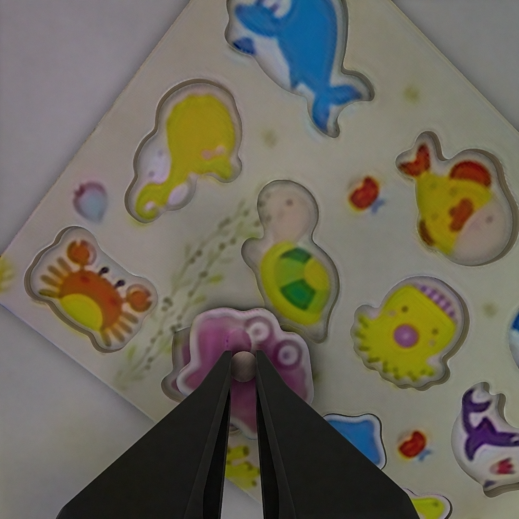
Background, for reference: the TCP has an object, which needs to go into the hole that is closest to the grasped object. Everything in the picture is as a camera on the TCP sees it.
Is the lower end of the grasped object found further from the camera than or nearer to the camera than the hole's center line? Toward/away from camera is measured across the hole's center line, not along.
nearer
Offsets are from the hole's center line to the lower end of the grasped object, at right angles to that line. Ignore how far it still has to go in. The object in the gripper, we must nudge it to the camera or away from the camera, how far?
Away from the camera, 13.2 mm.
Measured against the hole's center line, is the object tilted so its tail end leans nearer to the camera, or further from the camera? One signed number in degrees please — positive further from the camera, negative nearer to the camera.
-10
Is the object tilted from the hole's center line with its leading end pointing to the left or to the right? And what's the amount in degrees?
left, 2 degrees
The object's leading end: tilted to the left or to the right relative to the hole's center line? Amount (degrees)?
left, 2 degrees
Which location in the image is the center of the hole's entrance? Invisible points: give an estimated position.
[225, 377]
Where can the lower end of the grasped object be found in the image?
[247, 365]
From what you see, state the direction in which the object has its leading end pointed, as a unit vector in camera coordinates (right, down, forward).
[-0.08, 0.05, 1.00]
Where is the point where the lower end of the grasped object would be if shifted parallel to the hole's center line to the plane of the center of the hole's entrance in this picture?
[248, 355]
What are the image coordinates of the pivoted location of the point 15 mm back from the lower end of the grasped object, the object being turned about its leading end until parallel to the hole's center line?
[246, 384]
